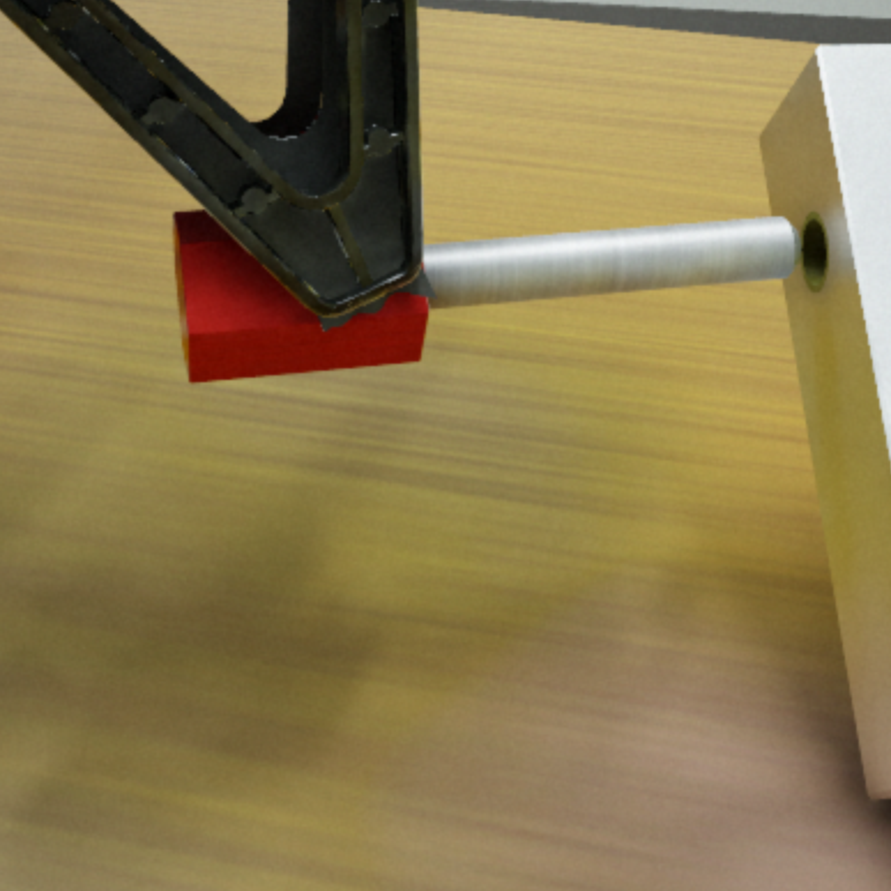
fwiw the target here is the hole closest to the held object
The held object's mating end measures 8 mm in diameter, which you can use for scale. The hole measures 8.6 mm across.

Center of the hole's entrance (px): (814, 252)
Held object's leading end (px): (793, 246)
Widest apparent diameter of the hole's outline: 67 px
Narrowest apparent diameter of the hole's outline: 24 px
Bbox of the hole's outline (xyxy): [802, 218, 826, 285]
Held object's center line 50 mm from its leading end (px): (412, 278)
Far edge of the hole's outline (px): (802, 252)
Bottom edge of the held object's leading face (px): (795, 277)
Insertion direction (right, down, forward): [0.98, -0.05, 0.17]
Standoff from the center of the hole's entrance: 2.8 mm
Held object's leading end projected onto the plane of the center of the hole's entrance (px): (814, 245)
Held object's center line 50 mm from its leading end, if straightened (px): (408, 261)
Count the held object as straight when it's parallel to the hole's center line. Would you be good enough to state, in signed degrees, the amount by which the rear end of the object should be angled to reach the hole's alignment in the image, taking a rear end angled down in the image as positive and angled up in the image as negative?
-2°
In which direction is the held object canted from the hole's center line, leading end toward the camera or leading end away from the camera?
Away
